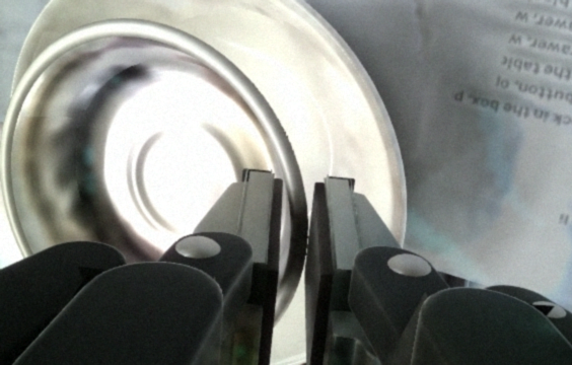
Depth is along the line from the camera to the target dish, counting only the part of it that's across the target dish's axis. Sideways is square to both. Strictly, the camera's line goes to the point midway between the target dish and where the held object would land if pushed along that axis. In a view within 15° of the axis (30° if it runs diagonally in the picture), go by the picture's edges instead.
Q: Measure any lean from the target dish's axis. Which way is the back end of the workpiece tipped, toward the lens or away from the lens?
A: Toward the lens
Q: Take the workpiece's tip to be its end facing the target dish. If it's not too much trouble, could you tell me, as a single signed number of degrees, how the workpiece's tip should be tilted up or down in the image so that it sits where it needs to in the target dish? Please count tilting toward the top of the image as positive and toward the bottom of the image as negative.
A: +4°
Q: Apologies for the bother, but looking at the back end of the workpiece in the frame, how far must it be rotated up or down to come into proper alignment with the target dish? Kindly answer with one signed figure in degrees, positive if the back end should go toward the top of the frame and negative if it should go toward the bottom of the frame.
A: -4°
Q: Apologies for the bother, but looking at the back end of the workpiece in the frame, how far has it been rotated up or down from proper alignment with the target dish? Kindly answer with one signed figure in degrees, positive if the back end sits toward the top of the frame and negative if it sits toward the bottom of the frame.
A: +4°
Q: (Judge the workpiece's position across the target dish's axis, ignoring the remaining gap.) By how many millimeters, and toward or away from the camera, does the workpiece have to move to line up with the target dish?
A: 12.1 mm away from the camera.
